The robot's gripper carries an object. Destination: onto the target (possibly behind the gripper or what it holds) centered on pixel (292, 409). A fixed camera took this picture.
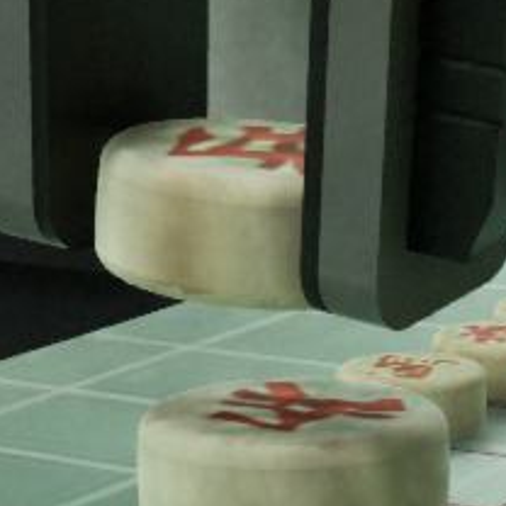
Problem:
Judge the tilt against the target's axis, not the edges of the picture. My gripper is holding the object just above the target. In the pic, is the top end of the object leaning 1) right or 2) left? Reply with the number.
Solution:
1
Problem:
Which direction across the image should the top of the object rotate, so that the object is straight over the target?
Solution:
Left
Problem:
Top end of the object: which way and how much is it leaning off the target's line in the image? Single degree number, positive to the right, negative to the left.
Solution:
6°
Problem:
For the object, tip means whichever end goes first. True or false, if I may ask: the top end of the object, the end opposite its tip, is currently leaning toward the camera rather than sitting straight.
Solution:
True
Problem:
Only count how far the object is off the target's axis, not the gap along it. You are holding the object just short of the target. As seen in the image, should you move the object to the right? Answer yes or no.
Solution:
Yes
